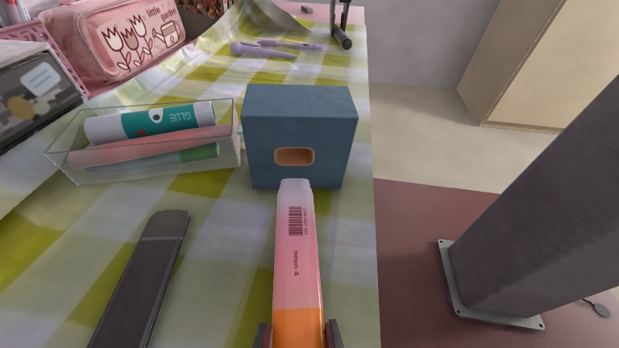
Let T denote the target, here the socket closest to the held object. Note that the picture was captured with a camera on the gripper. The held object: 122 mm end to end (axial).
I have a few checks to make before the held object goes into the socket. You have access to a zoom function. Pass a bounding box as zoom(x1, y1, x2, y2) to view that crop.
zoom(170, 90, 390, 310)
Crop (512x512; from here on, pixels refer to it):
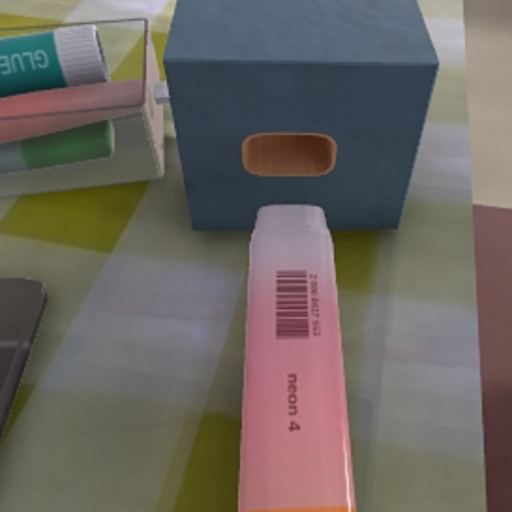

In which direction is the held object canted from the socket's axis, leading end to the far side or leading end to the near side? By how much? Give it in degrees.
3 degrees to the near side

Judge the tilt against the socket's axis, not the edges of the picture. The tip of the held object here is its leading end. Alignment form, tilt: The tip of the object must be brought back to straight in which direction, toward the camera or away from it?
The tip must be brought back 3° away from the camera.

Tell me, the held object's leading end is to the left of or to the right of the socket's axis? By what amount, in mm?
0 mm
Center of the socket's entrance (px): [289, 155]
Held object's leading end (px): [290, 214]
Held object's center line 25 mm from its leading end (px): [292, 281]
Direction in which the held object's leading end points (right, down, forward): [-0.06, -0.76, 0.65]
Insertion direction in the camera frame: [-0.06, -0.73, 0.68]
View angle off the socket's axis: 42 degrees
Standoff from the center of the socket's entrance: 29 mm
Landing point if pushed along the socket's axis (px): [288, 155]
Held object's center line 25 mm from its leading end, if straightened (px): [292, 278]
